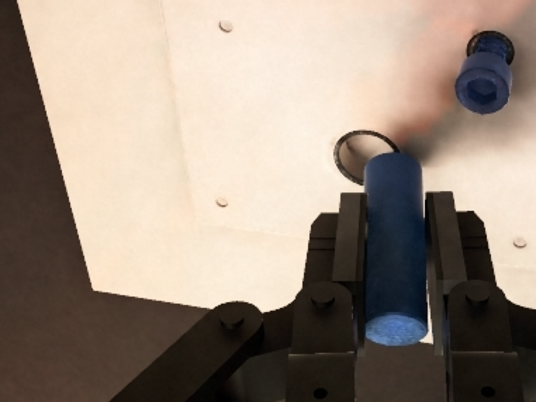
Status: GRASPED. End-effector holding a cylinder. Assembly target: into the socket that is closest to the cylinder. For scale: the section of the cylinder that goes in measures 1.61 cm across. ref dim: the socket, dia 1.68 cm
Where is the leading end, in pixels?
[393, 170]

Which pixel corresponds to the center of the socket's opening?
[367, 159]

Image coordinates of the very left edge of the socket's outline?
[339, 149]

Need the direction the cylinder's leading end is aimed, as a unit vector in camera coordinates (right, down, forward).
[0.01, -0.74, 0.67]

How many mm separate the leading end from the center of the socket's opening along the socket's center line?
6 mm

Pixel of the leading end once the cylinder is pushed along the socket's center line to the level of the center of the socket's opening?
[397, 158]

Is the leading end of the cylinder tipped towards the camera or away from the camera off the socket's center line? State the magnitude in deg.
10 degrees towards

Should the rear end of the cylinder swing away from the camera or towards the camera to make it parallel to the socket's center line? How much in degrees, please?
10 degrees towards

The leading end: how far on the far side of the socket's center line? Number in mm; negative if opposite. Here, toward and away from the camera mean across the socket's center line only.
-4

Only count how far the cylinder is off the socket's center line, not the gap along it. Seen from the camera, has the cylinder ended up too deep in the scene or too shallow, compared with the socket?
Too shallow

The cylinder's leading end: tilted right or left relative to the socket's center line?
Left

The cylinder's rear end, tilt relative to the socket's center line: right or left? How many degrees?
14 degrees right

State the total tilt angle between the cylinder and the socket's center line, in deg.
17
